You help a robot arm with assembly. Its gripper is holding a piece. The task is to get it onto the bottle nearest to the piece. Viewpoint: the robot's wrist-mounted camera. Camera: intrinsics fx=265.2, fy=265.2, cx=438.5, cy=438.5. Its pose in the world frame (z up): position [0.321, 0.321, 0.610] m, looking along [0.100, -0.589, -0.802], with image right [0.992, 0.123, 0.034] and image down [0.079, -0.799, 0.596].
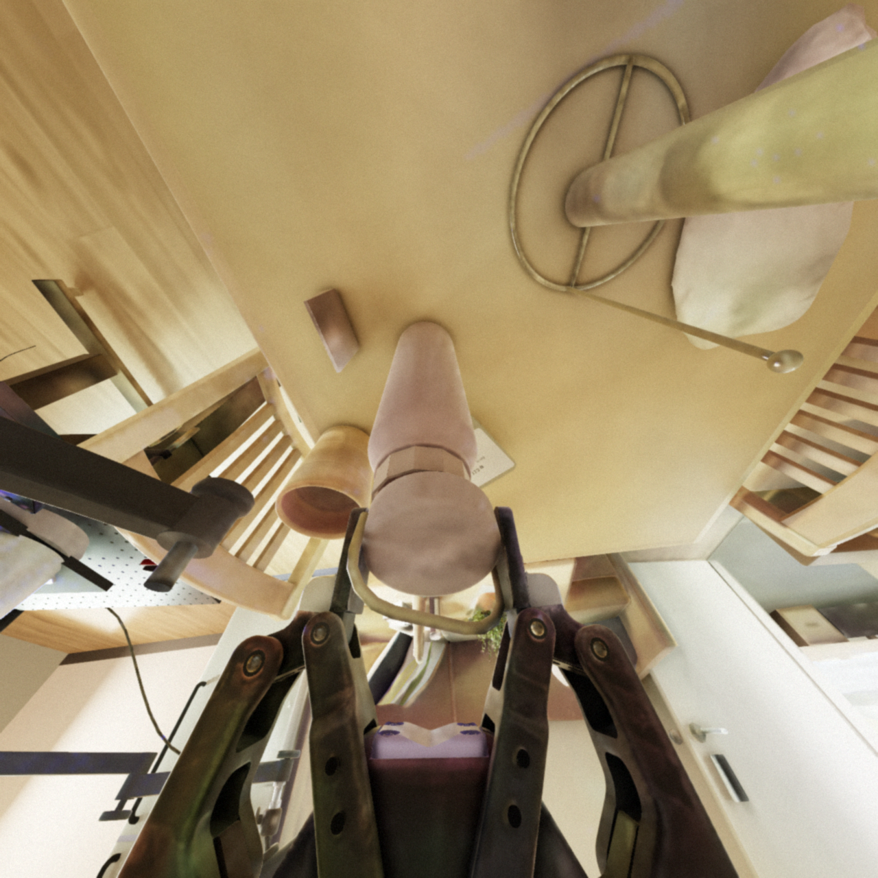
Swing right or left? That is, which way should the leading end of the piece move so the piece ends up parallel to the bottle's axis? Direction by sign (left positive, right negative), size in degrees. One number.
1
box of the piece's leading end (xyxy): [368, 470, 493, 563]
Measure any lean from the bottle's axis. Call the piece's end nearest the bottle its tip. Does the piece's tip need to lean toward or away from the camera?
It needs to lean toward the camera.
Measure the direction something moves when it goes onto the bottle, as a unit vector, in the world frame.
[0.00, 0.00, -1.00]
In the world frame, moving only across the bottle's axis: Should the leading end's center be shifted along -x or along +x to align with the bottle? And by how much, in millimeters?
-x, 4.4 mm
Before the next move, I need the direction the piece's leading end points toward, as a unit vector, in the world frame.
[0.03, -0.15, -0.99]
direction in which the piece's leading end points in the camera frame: [-0.02, -0.47, 0.88]
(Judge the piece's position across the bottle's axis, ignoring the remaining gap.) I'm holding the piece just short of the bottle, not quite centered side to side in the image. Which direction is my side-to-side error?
Rightward.
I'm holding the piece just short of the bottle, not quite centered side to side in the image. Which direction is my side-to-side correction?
Leftward.
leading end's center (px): (431, 521)
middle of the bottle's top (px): (422, 506)
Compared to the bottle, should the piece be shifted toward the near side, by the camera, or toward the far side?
Toward the far side, 2.8 mm.
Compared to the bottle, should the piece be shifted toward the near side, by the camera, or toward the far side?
Toward the far side, 2.8 mm.
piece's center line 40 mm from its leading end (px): (430, 608)
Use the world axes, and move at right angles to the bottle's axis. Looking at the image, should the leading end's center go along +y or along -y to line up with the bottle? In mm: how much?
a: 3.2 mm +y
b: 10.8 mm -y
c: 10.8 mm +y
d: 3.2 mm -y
d
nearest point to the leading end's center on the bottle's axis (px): (421, 525)
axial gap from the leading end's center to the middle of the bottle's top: 11.5 mm
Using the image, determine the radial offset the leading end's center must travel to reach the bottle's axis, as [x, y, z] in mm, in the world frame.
[-4.4, -3.2, 0.0]
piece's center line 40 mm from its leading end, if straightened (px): (432, 617)
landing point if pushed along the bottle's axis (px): (431, 502)
